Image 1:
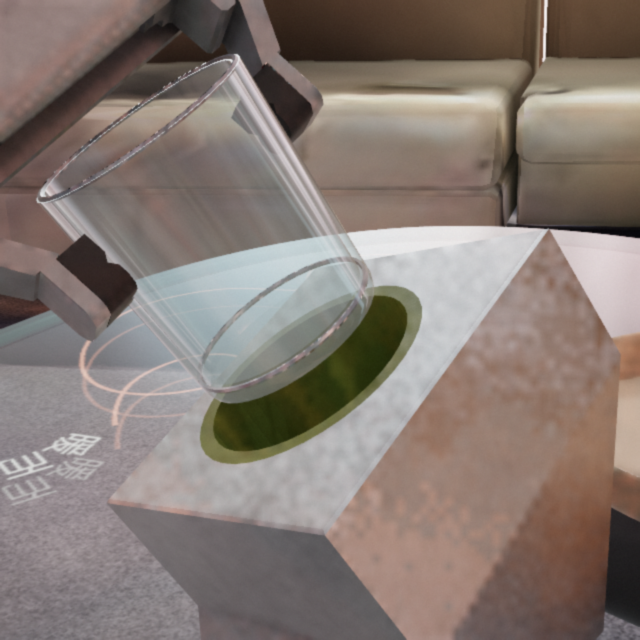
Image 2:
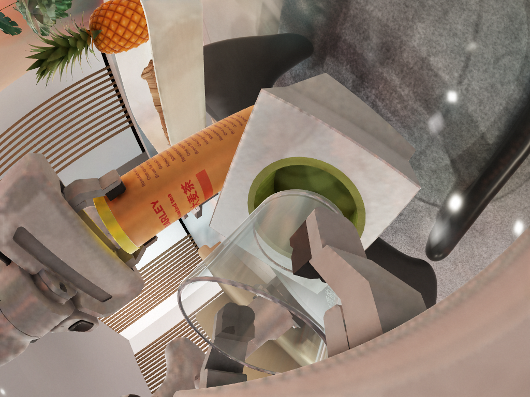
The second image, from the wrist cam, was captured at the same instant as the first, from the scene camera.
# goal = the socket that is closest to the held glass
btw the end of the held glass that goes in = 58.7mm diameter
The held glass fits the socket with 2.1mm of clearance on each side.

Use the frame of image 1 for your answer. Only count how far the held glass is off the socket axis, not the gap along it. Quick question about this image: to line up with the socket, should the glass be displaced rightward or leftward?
It should be displaced leftward.
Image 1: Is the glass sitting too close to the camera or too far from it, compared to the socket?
Too far
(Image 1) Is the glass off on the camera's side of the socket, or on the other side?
the other side
